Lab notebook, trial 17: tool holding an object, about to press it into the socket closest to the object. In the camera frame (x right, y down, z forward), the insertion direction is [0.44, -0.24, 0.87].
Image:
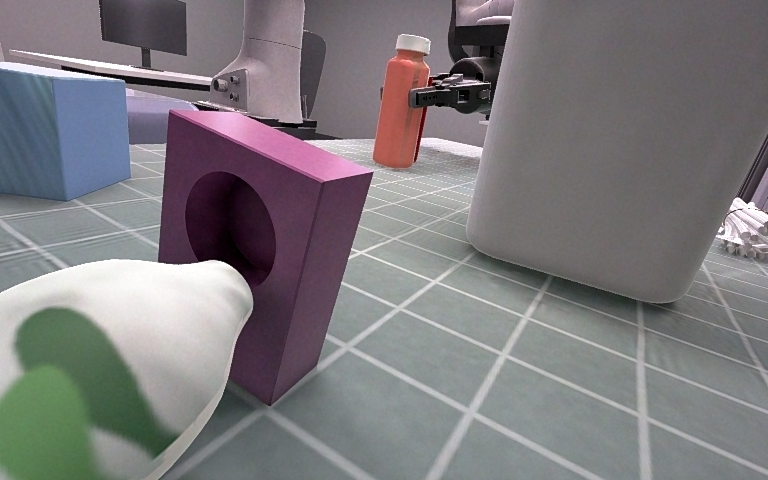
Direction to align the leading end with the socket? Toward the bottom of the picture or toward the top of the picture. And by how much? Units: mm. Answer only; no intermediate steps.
13.3 mm up

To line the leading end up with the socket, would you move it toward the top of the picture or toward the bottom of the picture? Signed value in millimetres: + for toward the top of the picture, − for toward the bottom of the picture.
13.3

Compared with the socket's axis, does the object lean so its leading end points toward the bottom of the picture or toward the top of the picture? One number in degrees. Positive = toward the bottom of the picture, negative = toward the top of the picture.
-8

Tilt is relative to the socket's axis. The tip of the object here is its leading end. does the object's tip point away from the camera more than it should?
yes

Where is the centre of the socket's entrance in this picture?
x=227, y=233

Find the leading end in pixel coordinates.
x=225, y=291

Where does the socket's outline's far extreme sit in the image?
x=191, y=248

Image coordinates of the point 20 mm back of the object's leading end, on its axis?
x=155, y=338

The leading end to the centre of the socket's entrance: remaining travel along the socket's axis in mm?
7.6 mm

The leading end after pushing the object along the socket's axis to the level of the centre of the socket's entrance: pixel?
x=248, y=280

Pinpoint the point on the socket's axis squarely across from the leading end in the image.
x=203, y=240
